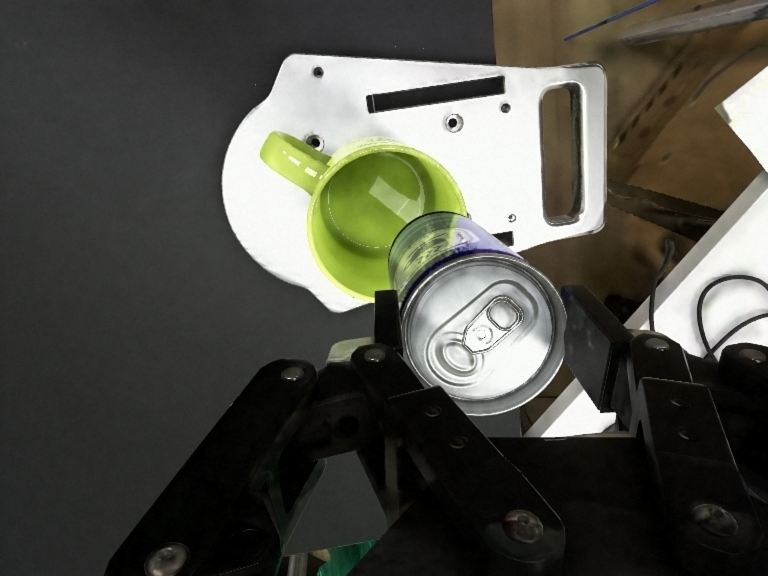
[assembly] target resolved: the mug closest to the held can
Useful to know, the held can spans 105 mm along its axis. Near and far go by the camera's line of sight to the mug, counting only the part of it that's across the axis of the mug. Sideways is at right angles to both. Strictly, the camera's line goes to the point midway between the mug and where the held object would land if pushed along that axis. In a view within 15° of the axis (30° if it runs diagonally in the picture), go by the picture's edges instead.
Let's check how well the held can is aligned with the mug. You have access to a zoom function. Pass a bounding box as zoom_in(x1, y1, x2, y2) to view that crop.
zoom_in(200, 0, 660, 460)
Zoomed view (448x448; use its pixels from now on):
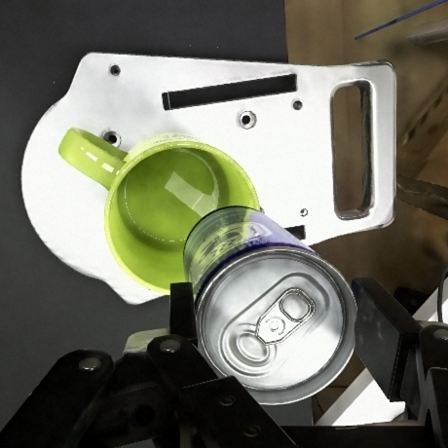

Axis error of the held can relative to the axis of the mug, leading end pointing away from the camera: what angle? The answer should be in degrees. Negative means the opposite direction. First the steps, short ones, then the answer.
Leading end at [234, 257]
50 mm back along its center line: [249, 283]
If it were straight, that would be at [256, 291]
The difference has a component of 9.9 px closer to the camera
At about 2.23 px/mm, that's 9.9 / 2.23 = 4.4 mm
Its back end leans asin(4.4 / 50) = 5° that way, so its leading end points farther from the camera
Answer: 5

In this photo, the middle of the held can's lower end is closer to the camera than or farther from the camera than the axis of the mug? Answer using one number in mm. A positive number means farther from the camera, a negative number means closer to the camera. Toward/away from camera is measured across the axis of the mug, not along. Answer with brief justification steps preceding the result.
Leading end at [234, 257], mug at [183, 222]
Gap along the axis ≈ 27.5 mm
Pushed straight in, it lands at [225, 242]
Its miss has a component of 37.5 px farther from the camera
Scale that way ≈ 1.76 px/mm
Offset = 37.5 / 1.76 = 21.3 mm
Answer: 21.3

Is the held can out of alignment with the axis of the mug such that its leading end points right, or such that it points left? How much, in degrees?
right, 1 degree

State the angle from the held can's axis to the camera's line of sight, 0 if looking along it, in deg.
14 degrees

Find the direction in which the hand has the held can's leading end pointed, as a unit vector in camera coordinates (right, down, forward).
[-0.02, -0.26, 0.97]
